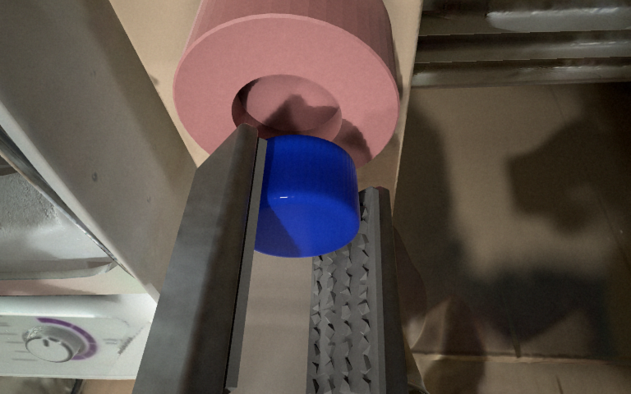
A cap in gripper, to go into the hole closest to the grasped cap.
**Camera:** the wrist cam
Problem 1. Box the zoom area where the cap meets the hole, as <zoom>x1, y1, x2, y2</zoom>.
<zoom>120, 0, 400, 280</zoom>
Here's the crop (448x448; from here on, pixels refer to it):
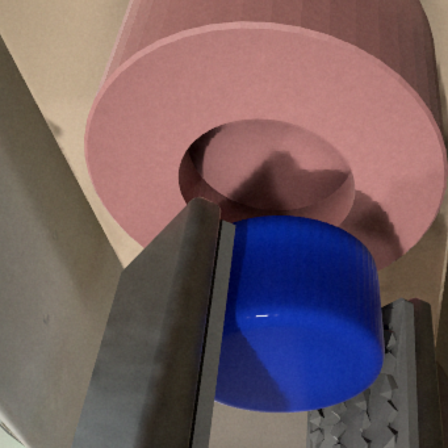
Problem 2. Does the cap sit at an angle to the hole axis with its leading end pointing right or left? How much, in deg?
Left, 4°
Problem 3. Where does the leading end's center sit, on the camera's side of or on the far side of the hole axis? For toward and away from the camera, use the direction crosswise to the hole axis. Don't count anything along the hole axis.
Camera's side
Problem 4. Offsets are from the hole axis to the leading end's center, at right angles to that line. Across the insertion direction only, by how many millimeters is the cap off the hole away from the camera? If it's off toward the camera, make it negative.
-1 mm
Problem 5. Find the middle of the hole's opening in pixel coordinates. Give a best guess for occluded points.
(267, 190)
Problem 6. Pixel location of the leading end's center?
(281, 281)
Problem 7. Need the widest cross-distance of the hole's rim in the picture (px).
178 px
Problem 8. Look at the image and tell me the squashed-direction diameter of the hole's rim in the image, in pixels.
126 px
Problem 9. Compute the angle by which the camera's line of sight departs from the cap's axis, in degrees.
53°
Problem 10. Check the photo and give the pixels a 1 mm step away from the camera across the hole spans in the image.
3.9
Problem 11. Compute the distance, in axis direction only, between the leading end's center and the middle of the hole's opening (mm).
21 mm
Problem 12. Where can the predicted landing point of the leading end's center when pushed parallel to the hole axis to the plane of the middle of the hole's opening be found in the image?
(289, 187)
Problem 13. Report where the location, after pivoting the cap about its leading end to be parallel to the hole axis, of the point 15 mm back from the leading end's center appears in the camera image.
(274, 361)
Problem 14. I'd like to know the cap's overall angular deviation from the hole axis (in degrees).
4°
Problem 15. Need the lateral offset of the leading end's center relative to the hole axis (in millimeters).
4 mm
